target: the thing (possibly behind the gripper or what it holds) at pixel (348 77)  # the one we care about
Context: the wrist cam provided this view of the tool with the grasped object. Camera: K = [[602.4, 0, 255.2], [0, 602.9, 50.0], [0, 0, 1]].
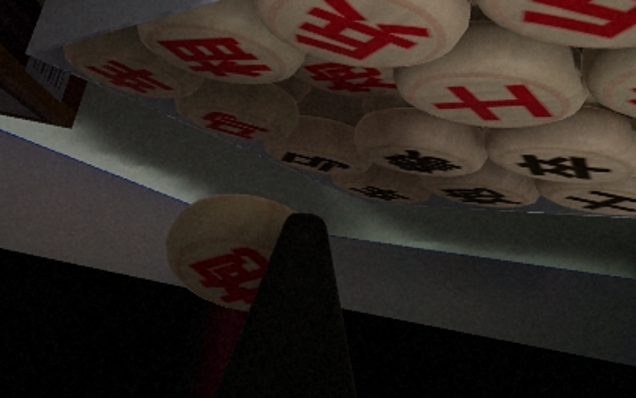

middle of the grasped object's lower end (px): (250, 234)
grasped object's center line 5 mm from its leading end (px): (245, 261)
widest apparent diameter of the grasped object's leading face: 148 px
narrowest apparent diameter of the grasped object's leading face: 83 px
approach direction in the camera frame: [0.20, -0.90, 0.37]
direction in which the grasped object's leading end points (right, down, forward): [0.17, -0.63, 0.76]

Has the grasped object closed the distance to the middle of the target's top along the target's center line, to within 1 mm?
no
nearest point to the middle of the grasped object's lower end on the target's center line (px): (321, 248)
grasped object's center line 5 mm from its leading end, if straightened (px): (244, 265)

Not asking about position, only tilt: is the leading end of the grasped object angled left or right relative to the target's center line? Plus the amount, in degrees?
left, 2°

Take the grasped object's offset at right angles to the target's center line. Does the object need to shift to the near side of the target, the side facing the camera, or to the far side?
near

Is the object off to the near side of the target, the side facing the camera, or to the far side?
far

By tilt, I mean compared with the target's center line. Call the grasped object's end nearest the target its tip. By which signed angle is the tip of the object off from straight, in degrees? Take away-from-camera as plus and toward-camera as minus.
+27°

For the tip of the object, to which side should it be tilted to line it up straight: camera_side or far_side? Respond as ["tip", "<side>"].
["tip", "camera_side"]
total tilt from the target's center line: 27°
